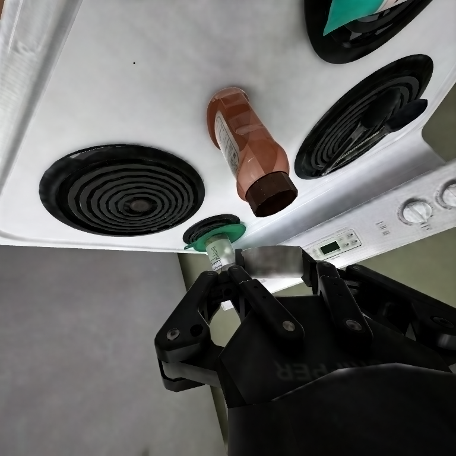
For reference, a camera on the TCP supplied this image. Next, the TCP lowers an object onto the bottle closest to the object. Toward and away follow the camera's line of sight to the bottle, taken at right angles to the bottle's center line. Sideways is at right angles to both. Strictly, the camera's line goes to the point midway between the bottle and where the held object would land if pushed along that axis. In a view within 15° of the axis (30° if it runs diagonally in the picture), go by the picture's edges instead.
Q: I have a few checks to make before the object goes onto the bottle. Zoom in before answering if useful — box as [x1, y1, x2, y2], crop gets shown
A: [160, 130, 310, 280]
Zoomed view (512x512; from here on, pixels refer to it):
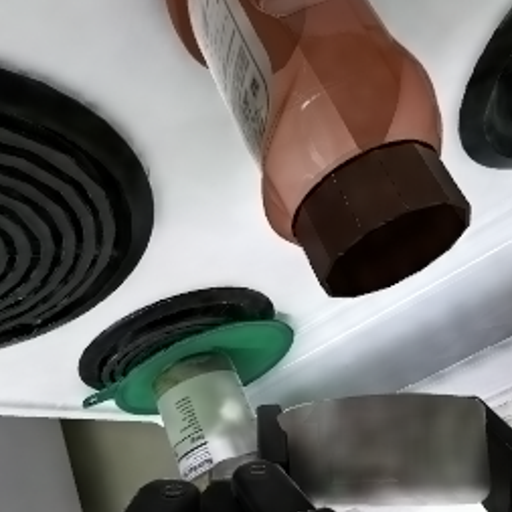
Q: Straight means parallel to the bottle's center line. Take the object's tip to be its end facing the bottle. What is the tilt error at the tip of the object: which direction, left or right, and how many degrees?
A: Right, 19.3°
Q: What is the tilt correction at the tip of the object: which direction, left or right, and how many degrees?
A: Left, 19.3°
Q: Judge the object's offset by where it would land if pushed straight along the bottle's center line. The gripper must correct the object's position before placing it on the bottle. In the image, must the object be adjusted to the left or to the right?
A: To the right
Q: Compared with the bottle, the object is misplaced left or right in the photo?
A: Left
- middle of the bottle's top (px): x=395, y=254
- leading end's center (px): x=376, y=413
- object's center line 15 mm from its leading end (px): x=381, y=469
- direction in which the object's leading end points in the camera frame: [-0.02, -0.95, 0.31]
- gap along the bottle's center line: 40.8 mm
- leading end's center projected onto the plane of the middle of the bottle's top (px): x=317, y=289
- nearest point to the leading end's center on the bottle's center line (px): x=463, y=377
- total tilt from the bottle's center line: 19.4°
